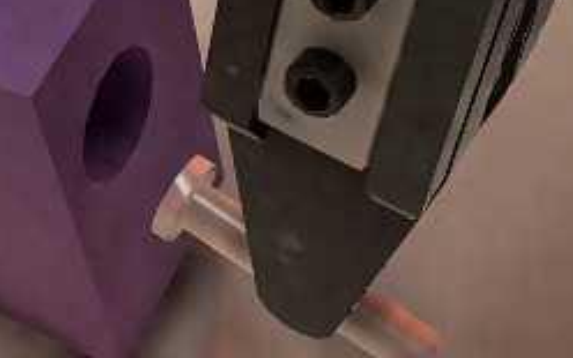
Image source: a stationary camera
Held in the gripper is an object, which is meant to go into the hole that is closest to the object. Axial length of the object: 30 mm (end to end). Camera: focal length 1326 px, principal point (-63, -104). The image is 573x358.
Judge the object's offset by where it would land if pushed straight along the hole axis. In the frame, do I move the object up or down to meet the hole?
up
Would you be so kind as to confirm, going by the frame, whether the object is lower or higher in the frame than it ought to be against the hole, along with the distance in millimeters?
Lower, 5.9 mm
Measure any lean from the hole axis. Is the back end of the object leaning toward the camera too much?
No
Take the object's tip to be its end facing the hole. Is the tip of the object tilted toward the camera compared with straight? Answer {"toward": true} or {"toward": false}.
{"toward": true}
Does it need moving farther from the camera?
No.
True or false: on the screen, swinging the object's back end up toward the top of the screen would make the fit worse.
False
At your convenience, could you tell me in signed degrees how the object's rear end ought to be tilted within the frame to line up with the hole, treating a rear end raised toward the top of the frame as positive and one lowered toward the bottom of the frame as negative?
+13.2°
